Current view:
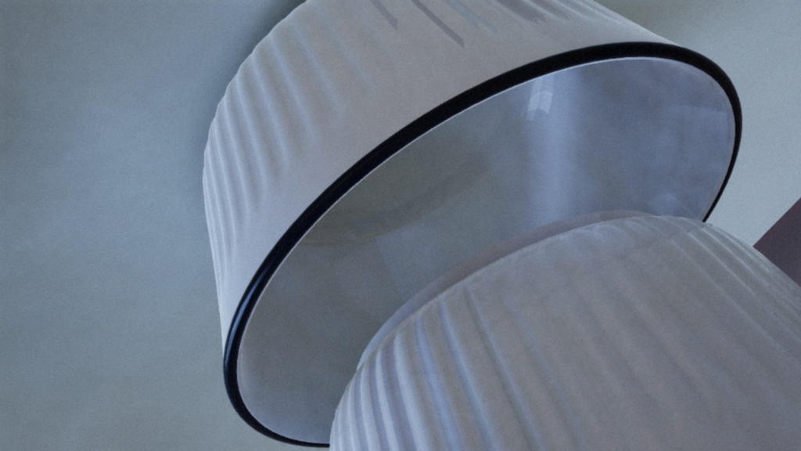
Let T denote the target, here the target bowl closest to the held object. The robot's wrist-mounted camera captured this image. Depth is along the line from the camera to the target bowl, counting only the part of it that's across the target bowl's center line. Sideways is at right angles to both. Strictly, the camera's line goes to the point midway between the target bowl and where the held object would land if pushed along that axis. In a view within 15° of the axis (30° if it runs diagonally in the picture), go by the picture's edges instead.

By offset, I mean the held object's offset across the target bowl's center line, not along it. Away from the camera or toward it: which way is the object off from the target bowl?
away

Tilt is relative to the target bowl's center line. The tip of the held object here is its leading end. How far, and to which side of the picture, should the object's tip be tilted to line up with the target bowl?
5° to the left

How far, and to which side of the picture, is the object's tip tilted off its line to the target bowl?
5° to the right

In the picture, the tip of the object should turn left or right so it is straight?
left
